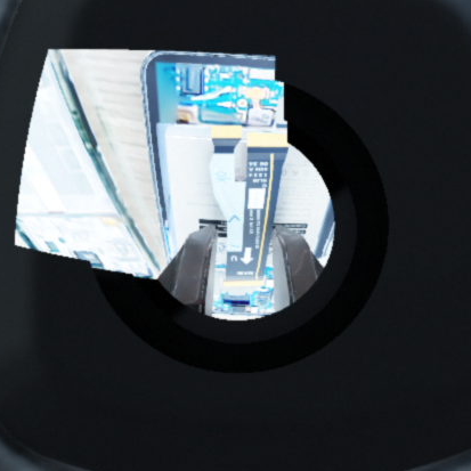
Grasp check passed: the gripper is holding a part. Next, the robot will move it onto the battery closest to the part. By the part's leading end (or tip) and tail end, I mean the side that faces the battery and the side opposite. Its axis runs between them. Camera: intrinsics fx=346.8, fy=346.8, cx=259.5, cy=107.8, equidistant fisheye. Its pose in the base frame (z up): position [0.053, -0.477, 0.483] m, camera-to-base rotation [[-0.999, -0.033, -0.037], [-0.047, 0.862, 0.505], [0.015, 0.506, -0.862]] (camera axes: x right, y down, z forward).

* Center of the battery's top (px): (249, 212)
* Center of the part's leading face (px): (249, 225)
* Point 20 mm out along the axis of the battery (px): (248, 255)
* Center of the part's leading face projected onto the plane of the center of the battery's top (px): (249, 220)
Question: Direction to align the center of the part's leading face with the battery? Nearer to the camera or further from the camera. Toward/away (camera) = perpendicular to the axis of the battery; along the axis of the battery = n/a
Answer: Nearer
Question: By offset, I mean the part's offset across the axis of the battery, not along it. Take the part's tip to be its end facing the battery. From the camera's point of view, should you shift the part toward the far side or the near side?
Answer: The near side
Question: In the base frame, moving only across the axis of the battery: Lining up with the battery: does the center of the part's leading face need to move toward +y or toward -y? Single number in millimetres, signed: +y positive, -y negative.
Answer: -4.4
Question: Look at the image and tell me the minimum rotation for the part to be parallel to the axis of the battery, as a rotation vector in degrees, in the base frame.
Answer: [0, 1, 0]
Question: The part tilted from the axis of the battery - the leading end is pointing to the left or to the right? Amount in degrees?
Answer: Left, 1°
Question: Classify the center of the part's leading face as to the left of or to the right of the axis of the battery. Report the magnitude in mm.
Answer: Right, 0.1 mm
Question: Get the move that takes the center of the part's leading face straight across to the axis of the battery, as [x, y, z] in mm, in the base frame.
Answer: [0.1, -4.4, 0.0]
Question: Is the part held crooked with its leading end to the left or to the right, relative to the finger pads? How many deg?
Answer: Unclear from this view: somewhere between 9° left and 35° right. I'd look again from closer, or from another side.
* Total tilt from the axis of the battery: 2°
